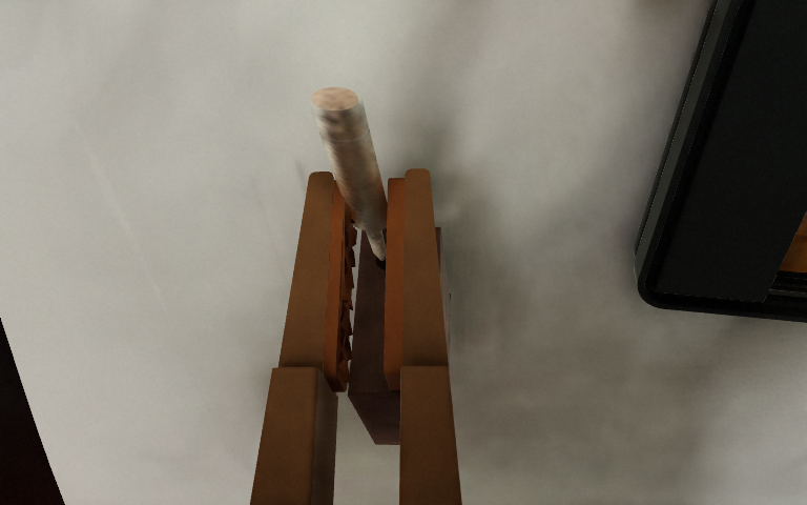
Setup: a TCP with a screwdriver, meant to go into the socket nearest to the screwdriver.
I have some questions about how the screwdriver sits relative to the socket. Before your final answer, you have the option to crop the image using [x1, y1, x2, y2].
[290, 160, 470, 340]
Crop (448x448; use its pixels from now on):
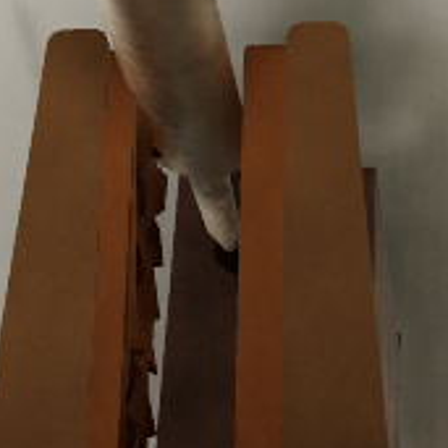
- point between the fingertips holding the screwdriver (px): (207, 83)
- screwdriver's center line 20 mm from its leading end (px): (199, 143)
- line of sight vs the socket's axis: 29°
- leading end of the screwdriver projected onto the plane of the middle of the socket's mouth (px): (242, 292)
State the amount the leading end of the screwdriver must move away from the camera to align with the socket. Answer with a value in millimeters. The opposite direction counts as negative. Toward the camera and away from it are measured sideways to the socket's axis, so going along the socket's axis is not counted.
+3.4
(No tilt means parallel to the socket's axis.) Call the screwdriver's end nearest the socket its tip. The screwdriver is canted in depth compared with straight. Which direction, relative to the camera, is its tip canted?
Away from the camera
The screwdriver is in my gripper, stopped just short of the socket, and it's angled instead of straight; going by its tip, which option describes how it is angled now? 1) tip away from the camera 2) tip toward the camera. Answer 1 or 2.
1
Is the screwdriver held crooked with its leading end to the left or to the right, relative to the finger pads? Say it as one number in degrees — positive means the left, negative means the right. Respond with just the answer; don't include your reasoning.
-1
